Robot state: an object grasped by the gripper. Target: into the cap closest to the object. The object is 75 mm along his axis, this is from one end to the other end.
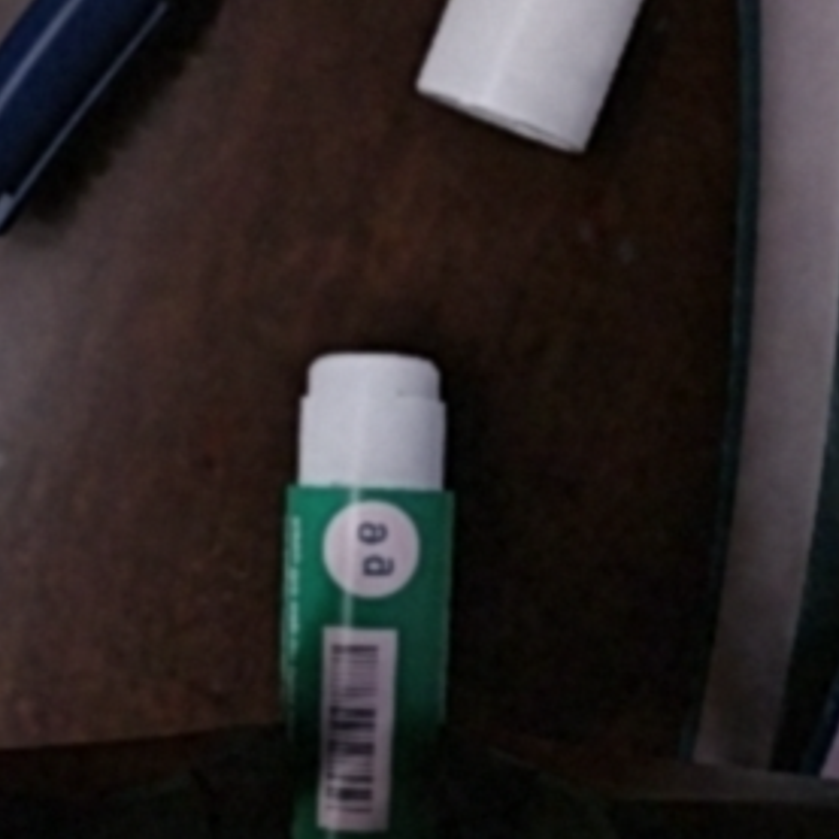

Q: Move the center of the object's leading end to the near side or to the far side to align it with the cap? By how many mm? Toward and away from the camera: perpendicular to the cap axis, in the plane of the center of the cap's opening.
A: Hard to tell from this view: somewhere between 10.0 mm to the near side and 14.0 mm to the far side. I'd look again from closer, or from another side.

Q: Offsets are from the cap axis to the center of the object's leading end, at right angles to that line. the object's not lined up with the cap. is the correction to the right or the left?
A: to the right

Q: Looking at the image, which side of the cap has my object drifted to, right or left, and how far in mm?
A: Left, 3.2 mm

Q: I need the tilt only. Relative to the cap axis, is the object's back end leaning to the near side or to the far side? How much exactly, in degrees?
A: 21.3° to the near side

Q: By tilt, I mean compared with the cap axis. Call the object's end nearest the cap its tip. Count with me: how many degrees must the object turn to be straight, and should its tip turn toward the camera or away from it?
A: 21.3 degrees, toward the camera.

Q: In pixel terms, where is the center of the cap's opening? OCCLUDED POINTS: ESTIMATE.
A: (499, 120)

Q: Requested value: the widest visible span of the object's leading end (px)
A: 129

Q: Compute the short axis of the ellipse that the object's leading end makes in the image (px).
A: 18

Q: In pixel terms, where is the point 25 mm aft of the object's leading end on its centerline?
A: (367, 579)

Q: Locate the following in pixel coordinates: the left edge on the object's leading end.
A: (310, 360)

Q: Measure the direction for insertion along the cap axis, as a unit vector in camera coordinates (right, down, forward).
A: [0.34, -0.86, -0.38]

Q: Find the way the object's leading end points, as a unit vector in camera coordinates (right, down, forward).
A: [0.04, -1.00, -0.03]

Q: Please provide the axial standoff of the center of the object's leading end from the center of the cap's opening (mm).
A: 31.0

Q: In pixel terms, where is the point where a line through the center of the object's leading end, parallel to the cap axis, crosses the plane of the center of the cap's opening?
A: (471, 110)

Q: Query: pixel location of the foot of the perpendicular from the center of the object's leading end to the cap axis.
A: (400, 373)

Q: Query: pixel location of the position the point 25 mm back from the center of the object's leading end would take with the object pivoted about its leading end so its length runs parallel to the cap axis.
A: (305, 547)
